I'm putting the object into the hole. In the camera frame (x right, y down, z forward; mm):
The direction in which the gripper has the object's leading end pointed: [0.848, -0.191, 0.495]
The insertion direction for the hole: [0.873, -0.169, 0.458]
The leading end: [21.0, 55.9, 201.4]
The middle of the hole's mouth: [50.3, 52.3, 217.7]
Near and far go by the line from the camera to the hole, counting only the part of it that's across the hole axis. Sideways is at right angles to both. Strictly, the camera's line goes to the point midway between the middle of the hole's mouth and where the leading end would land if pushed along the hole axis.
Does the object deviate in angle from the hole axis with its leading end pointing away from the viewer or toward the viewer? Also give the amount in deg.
2 degrees away
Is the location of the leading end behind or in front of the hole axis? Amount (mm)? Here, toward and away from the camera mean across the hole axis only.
1.6 mm in front
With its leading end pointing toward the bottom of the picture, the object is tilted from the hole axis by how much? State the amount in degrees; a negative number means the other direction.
-2
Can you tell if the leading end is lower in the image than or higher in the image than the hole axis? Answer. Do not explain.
Higher
